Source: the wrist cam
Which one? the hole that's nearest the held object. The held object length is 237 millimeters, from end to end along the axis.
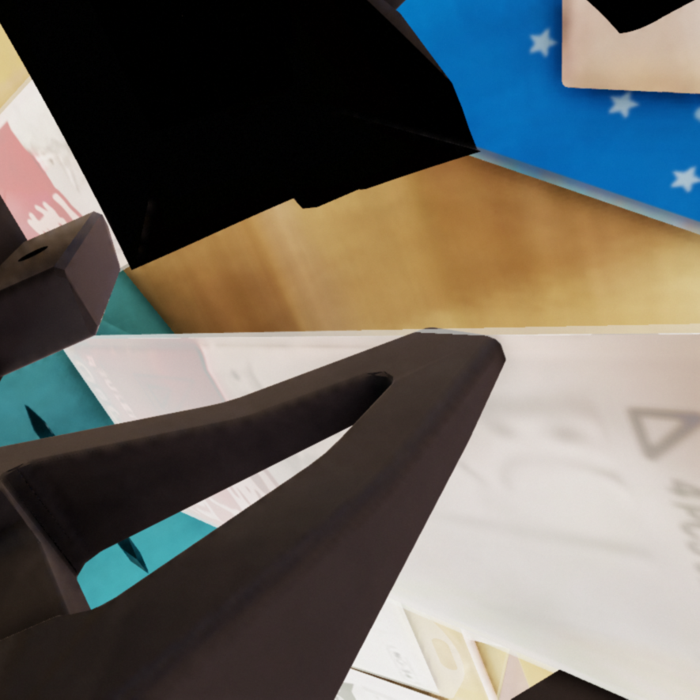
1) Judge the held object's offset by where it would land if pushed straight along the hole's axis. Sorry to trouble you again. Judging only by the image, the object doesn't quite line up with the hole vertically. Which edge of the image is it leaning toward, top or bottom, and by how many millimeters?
Top, 24.6 mm
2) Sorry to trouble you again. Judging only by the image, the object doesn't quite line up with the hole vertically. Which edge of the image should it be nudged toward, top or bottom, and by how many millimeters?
Bottom, 24.6 mm
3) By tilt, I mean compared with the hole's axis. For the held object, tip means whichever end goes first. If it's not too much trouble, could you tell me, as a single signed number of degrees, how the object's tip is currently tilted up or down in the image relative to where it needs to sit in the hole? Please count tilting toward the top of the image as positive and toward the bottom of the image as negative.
-5°
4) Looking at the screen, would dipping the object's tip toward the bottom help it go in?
No
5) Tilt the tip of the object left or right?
Right
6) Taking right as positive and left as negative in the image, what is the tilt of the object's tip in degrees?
-7°
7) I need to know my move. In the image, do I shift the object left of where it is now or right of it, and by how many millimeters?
Left of it, 9.7 mm
